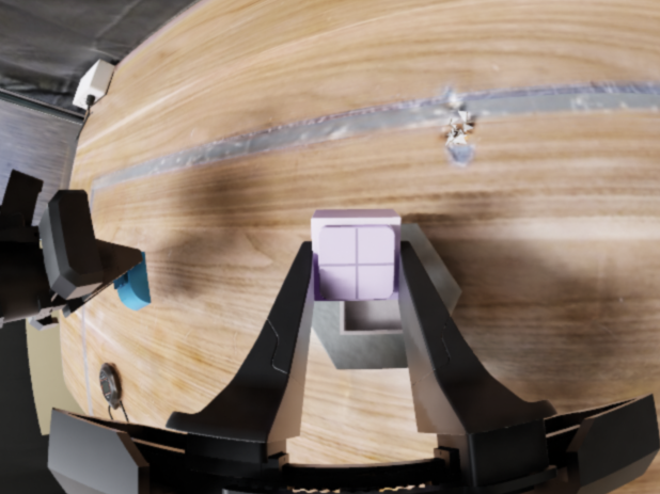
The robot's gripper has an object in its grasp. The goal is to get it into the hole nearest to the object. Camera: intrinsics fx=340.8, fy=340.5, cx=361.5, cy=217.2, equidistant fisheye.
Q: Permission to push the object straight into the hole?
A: No. Swing the object's rear end 4 degrees to the left and 29 degrees toward the top of the picture, pivoting on its leading end. Move the object 1.08 cm to the right and 1.75 cm toward the bottom of the picture. Then push it straight in.

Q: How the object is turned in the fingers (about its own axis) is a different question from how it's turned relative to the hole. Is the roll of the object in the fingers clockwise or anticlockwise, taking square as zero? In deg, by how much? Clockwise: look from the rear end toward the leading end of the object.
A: 0 degrees

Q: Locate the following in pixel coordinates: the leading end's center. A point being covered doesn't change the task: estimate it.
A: (354, 246)

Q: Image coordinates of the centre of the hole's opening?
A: (378, 295)

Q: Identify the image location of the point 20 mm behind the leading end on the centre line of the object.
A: (356, 261)

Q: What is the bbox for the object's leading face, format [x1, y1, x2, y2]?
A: [315, 208, 393, 282]

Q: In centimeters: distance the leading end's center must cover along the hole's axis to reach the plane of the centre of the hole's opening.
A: Unclear from nearly end-on: probably 1.40 to 3.20 cm. A look from the side would settle it.

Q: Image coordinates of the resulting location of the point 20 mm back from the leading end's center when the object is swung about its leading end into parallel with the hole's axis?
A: (352, 234)

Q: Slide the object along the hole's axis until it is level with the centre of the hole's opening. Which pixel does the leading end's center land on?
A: (356, 259)
